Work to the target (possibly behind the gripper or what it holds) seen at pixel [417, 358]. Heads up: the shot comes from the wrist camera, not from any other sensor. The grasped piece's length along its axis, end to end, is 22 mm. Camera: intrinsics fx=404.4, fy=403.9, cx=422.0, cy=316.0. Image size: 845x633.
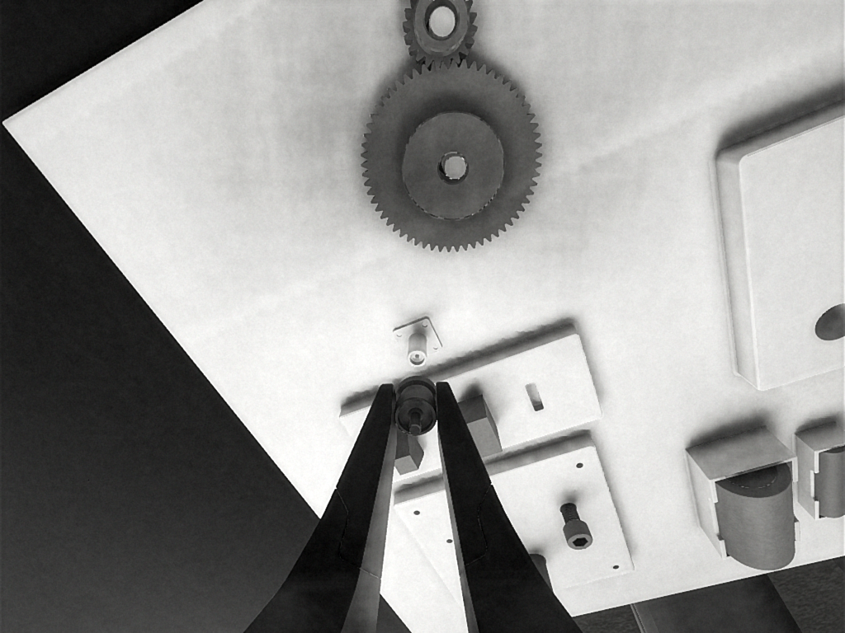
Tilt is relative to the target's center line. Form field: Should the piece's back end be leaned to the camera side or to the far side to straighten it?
The back end should be leaned 9° to the far side.
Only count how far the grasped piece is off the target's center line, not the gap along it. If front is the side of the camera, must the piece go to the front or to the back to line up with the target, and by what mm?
To the back, 4 mm.
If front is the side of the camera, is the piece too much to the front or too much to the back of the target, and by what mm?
Too much to the front, 4 mm.
